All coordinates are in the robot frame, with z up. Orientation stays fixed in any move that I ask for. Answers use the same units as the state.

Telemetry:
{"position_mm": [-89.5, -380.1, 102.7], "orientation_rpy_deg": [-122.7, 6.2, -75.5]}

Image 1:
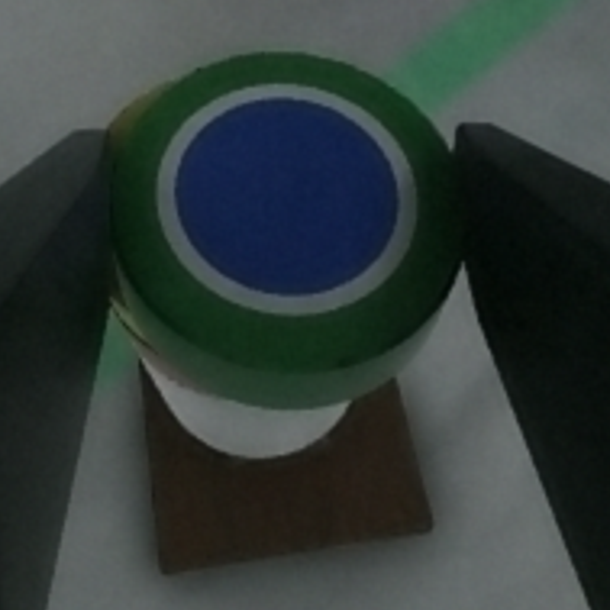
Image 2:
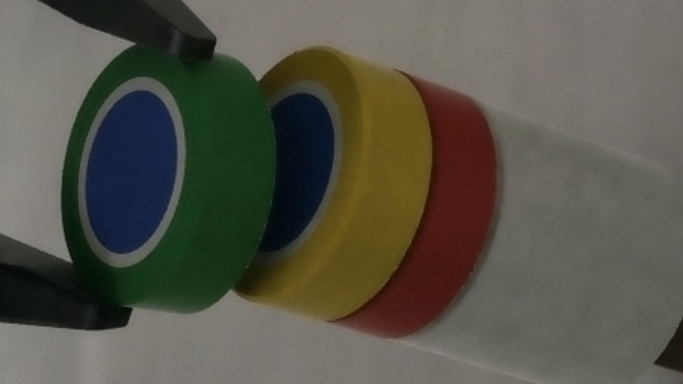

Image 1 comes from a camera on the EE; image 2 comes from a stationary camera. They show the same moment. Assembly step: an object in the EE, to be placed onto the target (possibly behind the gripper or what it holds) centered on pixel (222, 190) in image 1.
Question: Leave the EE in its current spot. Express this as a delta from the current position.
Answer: [0.0, 0.0, 0.0]
